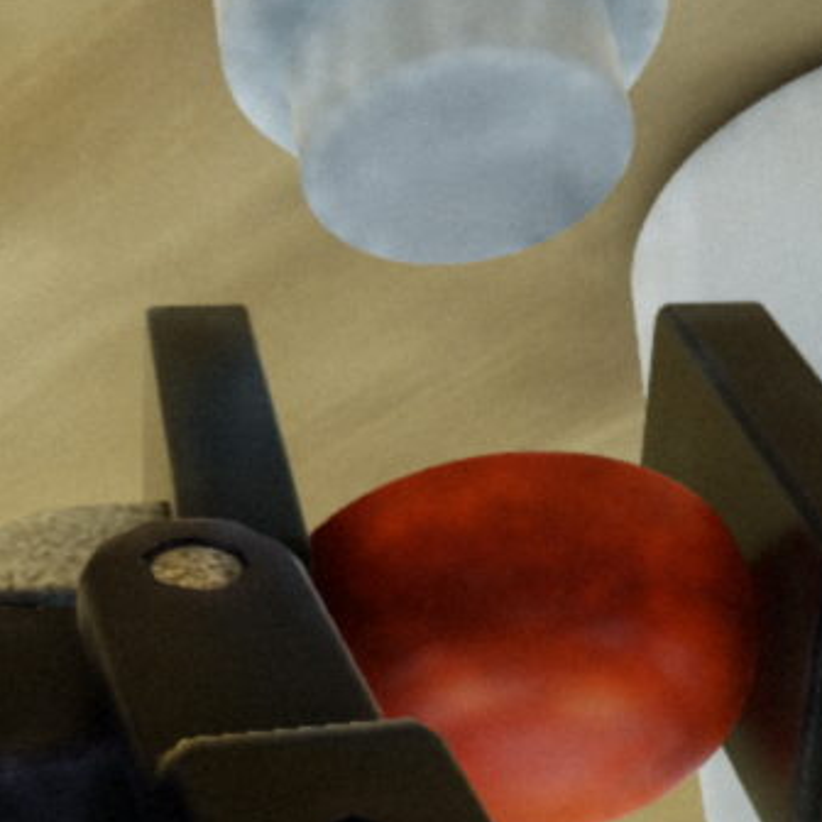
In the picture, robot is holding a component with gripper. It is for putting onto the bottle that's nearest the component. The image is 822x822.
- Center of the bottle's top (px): (467, 168)
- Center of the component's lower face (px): (501, 604)
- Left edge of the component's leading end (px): (267, 644)
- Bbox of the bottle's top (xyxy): [301, 55, 637, 268]
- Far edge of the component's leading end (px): (528, 738)
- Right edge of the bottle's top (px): (638, 135)
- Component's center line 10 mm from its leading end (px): (527, 736)
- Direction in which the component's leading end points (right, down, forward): [-0.01, -0.71, 0.71]
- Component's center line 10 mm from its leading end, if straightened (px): (526, 749)
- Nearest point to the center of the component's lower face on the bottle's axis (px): (534, 520)
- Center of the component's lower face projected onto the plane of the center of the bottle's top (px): (441, 262)

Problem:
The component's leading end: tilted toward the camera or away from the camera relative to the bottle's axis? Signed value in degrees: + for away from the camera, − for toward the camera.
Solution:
9

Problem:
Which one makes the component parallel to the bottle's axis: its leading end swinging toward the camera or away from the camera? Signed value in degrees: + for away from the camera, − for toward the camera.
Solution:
-9

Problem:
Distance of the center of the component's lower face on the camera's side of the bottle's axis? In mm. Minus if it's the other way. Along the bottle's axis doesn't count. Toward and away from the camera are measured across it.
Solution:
-9.7

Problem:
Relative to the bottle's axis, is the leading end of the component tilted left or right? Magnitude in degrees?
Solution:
Left, 1°
